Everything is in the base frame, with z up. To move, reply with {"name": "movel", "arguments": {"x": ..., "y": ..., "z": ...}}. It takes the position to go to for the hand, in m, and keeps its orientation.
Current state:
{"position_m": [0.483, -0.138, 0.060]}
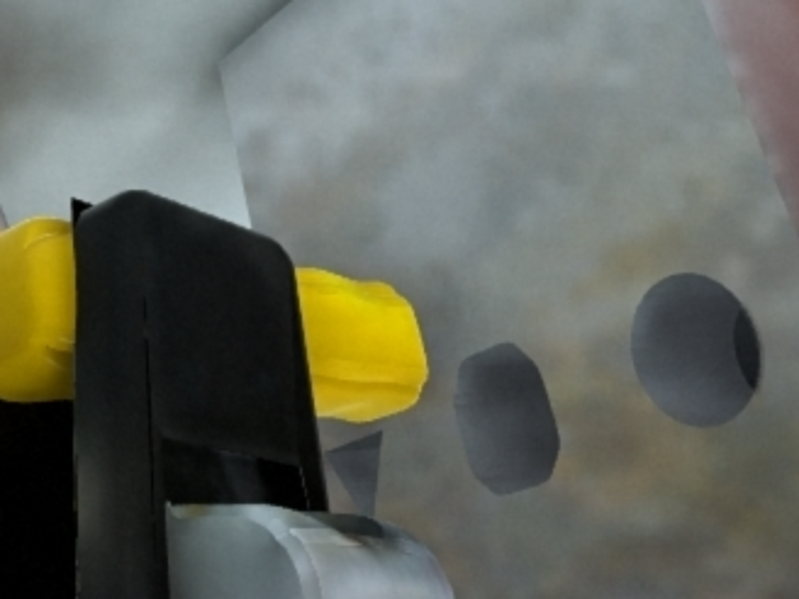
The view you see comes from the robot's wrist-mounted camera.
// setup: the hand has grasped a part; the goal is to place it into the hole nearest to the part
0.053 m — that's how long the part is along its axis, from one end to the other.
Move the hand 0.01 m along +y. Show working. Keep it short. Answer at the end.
Now at [0.483, -0.138, 0.060]
Move by [0.000, 0.010, 0.000]
x: 0.483 + 0.000 = 0.483
y: -0.138 + 0.010 = -0.128
z: 0.060 + 0.000 = 0.060
=> {"name": "movel", "arguments": {"x": 0.483, "y": -0.128, "z": 0.060}}
